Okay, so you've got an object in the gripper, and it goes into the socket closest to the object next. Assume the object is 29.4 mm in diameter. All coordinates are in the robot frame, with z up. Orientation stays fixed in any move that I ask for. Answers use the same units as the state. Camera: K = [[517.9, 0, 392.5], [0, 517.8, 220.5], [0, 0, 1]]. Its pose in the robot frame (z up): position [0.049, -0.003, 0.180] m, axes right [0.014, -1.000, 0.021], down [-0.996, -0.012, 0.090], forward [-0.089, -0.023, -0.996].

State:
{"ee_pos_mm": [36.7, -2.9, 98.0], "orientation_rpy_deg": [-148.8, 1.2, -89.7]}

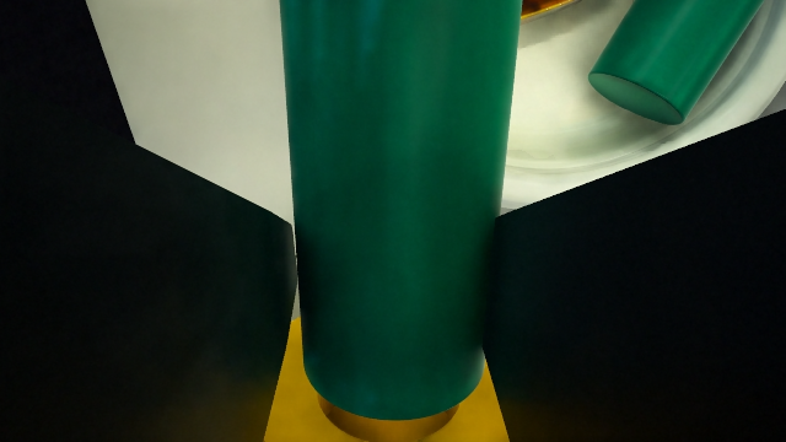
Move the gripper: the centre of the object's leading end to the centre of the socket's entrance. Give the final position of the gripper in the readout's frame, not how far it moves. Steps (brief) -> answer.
Now at [36.7, -2.9, 98.0]
Move by [-16.9, 0.1, -29.1]
x: 36.7 - 16.9 = 19.8
y: -2.9 + 0.1 = -2.8
z: 98.0 - 29.1 = 68.9
So: [19.8, -2.8, 68.9]
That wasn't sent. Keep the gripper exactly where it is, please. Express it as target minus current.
[0.0, 0.0, 0.0]
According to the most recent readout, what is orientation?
[-148.8, 1.2, -89.7]
